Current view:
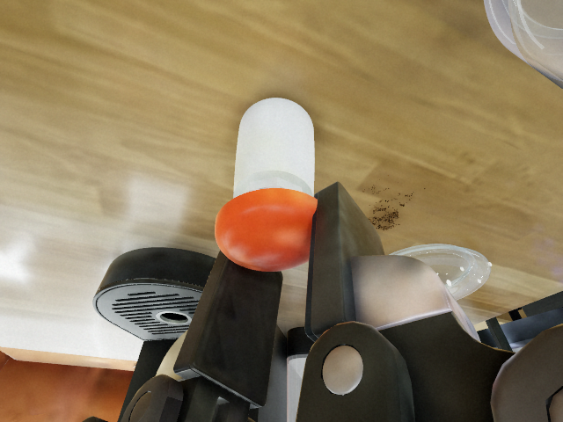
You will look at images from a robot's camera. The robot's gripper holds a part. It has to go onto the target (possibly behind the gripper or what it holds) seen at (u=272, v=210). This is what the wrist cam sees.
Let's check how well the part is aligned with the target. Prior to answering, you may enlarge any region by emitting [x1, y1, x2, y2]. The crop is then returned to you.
[150, 60, 410, 320]
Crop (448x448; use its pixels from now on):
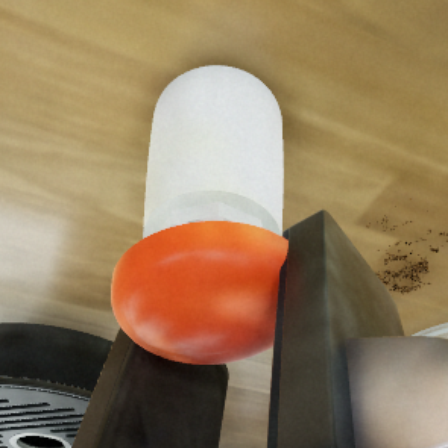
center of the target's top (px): [211, 259]
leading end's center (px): [210, 283]
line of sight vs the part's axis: 55 degrees
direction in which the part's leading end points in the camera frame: [-0.07, -0.79, 0.61]
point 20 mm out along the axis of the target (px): [207, 344]
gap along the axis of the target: 0.0183 m
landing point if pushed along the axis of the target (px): [214, 204]

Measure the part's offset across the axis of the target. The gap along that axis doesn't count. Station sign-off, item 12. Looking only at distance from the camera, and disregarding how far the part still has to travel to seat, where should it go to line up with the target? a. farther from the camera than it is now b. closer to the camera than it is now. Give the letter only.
a

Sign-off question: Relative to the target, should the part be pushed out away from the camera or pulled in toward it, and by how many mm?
Out away from the camera, 14.6 mm

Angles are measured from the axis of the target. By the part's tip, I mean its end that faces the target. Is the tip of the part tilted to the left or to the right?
The tip is tilted to the left.

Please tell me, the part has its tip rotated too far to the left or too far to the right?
Too far to the left.

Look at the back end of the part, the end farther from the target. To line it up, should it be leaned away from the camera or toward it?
Toward it

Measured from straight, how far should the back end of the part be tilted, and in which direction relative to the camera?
4°, toward the camera
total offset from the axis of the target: 0.0146 m
